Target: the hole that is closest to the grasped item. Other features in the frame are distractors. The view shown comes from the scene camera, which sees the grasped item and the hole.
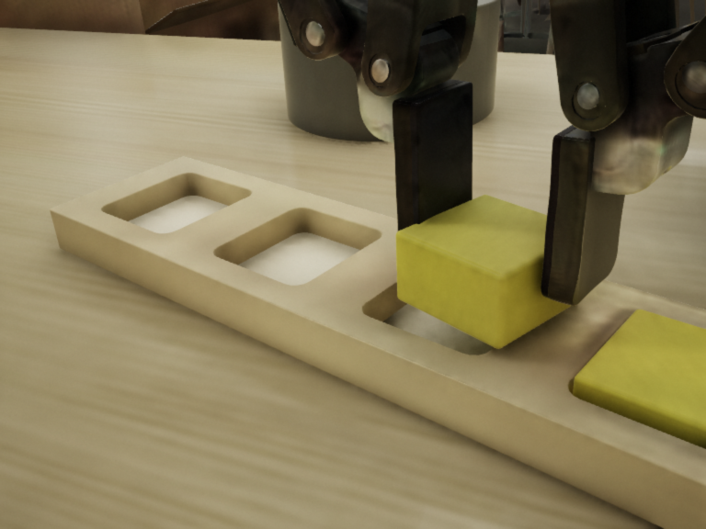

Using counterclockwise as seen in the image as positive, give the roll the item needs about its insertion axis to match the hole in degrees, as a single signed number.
10

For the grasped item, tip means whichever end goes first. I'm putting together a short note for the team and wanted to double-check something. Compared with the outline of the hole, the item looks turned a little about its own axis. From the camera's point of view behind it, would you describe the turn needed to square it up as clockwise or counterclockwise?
Counterclockwise

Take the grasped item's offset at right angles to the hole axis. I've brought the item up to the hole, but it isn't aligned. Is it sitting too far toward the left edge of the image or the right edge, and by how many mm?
The right edge, 7.0 mm

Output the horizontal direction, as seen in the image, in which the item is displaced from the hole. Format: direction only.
right

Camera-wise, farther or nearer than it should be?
Nearer

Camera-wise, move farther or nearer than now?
Farther

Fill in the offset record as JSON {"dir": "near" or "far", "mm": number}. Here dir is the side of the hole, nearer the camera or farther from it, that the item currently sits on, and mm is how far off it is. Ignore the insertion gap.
{"dir": "near", "mm": 2.6}
